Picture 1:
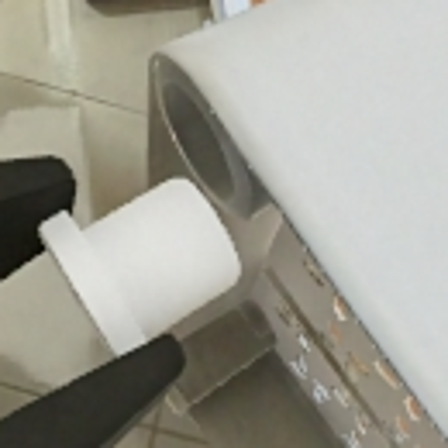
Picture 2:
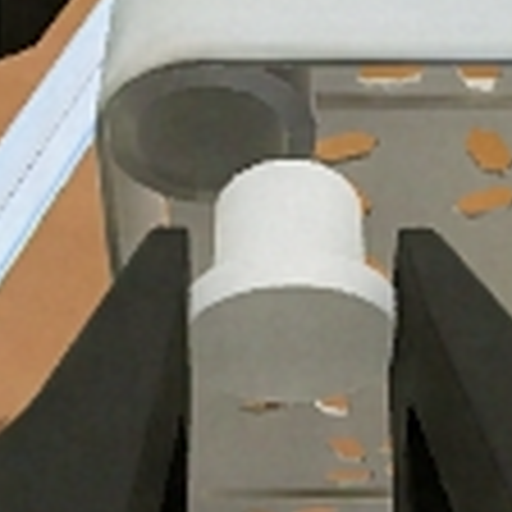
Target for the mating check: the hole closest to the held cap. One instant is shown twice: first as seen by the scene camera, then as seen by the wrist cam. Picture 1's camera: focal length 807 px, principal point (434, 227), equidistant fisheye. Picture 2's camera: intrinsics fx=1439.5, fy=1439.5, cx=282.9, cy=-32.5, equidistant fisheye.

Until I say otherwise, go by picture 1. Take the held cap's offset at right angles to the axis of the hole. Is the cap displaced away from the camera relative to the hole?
Yes

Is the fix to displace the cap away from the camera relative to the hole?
No

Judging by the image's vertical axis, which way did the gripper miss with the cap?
Down
